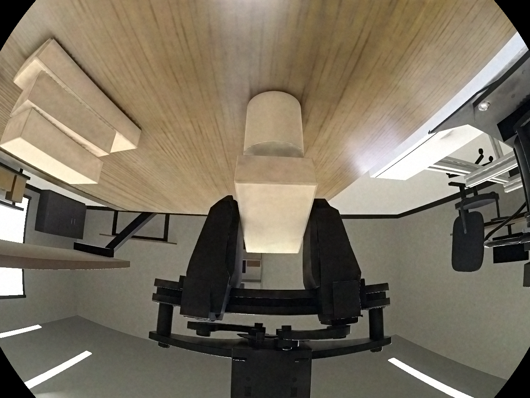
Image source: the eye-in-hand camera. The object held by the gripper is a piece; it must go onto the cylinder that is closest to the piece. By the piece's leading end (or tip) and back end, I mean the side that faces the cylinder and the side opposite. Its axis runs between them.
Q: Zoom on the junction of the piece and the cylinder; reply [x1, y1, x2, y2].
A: [220, 130, 360, 270]
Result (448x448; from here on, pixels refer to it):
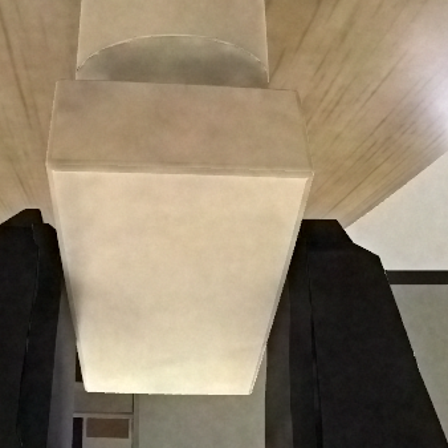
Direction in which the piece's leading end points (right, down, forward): [0.03, -0.79, 0.62]
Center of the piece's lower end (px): [173, 231]
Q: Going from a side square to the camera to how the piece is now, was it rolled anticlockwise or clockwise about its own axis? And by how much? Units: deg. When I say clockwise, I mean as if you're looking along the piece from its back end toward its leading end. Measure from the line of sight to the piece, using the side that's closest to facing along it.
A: 1.1° clockwise
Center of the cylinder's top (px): [171, 85]
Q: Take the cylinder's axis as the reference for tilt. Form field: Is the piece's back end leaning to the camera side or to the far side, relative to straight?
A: The back end leans 23.5° to the camera side.
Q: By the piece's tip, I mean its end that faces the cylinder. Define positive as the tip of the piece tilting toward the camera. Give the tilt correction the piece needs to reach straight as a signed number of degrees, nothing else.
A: 23.5
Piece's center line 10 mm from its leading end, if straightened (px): [173, 295]
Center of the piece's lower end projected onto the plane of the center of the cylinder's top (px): [174, 112]
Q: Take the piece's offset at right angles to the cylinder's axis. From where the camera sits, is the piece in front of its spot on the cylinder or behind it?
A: behind
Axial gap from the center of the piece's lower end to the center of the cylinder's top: 20.1 mm
